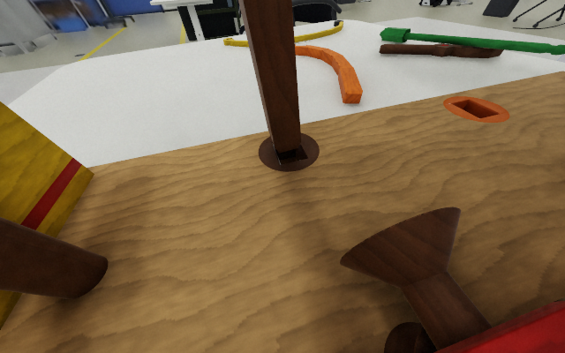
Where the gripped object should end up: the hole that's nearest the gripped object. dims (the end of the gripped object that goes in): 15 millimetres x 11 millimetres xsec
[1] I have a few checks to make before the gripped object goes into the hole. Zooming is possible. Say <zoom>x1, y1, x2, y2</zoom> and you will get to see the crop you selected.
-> <zoom>170, 0, 400, 230</zoom>
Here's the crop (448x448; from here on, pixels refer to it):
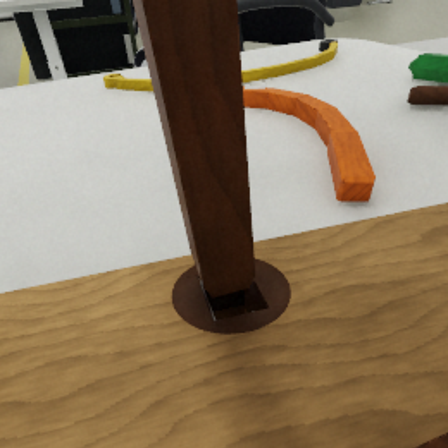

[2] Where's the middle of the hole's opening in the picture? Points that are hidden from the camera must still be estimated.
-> (230, 290)

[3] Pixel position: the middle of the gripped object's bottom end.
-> (223, 276)

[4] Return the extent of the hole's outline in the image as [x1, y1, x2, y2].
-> [198, 266, 266, 318]

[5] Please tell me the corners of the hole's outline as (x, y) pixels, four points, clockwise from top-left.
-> (198, 275), (244, 266), (266, 307), (214, 318)

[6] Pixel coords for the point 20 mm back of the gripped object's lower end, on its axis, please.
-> (209, 190)

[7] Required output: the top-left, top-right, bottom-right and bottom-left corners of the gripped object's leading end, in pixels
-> (197, 265), (235, 255), (252, 289), (210, 300)

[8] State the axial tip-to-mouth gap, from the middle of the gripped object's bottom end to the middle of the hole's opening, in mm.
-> 4.0

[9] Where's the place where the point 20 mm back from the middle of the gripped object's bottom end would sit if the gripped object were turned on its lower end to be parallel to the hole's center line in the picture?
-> (218, 189)

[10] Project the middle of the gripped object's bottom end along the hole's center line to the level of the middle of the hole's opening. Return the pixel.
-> (224, 290)

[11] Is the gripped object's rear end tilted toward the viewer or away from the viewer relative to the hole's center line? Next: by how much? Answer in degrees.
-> 0°

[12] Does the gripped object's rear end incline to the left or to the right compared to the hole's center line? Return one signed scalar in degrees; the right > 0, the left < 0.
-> -4

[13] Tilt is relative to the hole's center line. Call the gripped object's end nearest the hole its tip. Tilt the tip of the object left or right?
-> Left
